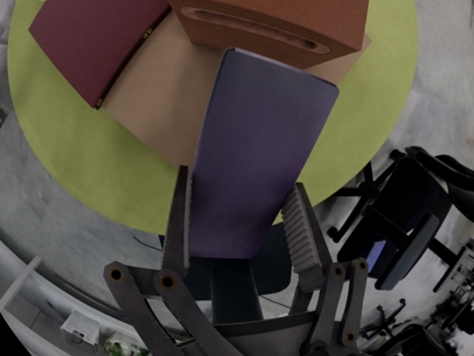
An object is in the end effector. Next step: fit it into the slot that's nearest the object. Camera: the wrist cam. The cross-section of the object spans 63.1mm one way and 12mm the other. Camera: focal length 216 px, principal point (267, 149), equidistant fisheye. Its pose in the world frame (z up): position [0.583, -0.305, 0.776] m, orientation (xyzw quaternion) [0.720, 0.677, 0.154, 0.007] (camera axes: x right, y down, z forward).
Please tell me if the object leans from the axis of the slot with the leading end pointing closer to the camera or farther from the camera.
closer
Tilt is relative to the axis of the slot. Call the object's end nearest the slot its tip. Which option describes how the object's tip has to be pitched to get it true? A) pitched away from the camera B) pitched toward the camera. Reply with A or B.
A
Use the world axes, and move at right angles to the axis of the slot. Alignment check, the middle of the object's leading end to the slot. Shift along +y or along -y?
-y
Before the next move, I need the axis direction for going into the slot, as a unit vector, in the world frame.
[-0.96, 0.29, 0.00]
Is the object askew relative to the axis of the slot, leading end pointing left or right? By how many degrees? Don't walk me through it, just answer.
6° right
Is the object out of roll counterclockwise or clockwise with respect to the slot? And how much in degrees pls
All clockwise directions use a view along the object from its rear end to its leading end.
8° clockwise
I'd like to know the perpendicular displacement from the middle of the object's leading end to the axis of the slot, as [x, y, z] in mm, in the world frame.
[-5.7, -18.8, -4.4]
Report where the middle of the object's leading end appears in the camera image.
(289, 65)
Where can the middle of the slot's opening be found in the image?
(256, 28)
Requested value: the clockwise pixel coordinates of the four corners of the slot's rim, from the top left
(192, 8), (320, 45), (310, 50), (195, 18)
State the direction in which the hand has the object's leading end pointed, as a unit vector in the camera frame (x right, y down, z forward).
[0.34, -0.84, -0.42]
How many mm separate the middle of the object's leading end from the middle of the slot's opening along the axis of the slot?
15 mm
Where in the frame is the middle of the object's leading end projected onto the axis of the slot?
(248, 55)
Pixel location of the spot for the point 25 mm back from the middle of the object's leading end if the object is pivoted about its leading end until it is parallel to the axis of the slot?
(276, 114)
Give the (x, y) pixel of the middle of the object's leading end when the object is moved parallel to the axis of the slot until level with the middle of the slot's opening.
(296, 37)
